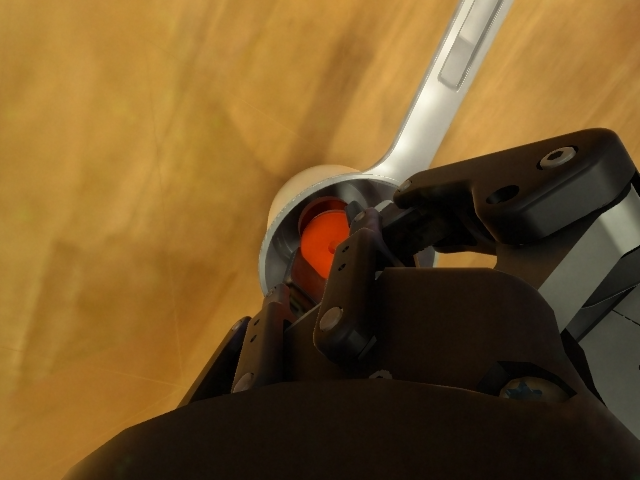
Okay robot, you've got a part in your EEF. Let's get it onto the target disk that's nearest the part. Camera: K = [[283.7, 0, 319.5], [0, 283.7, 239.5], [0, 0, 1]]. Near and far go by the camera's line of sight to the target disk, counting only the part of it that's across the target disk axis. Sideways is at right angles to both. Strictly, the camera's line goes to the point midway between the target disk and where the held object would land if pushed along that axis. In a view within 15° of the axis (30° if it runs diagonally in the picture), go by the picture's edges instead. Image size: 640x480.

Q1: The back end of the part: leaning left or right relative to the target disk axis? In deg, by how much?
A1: left, 10.9 degrees
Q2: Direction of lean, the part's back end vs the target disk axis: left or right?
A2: left
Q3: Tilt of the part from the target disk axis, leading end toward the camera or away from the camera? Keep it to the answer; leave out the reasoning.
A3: away
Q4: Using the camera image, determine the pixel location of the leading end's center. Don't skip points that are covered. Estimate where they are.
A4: (336, 242)
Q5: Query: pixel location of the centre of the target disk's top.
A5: (330, 229)
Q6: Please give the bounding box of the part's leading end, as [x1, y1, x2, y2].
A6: [303, 209, 370, 274]
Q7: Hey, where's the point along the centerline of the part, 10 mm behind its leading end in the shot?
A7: (335, 247)
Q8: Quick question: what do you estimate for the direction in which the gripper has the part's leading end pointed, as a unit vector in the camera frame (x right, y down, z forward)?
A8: [0.13, -0.24, 0.96]
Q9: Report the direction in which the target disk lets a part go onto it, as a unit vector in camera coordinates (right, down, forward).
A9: [-0.20, -0.40, 0.89]
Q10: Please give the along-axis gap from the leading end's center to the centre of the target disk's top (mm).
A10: 18.2 mm
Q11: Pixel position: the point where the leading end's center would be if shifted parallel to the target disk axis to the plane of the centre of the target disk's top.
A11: (329, 230)
